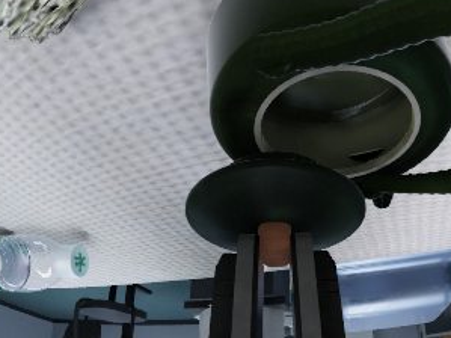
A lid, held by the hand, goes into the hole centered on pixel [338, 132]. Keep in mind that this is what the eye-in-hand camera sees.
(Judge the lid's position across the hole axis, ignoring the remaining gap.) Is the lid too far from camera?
Yes
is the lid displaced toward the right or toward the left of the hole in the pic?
toward the left
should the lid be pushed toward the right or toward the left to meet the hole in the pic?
toward the right
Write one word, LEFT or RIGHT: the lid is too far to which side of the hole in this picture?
LEFT
